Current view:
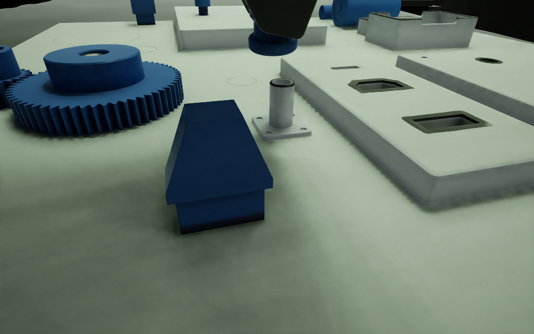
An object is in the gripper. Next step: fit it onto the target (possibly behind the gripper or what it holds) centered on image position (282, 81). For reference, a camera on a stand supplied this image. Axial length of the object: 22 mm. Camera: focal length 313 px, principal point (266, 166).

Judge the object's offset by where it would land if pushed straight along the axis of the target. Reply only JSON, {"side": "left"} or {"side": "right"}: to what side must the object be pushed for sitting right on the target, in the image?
{"side": "right"}

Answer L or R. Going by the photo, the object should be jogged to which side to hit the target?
R

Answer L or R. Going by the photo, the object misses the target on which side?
L

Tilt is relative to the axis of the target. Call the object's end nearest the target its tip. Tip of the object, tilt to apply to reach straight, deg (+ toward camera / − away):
8°

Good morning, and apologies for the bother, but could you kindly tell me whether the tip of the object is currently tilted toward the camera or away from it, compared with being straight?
Away

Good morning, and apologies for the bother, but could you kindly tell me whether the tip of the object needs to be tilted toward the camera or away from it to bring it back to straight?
Toward

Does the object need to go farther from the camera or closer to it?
Farther from the camera, by 2.9 mm.
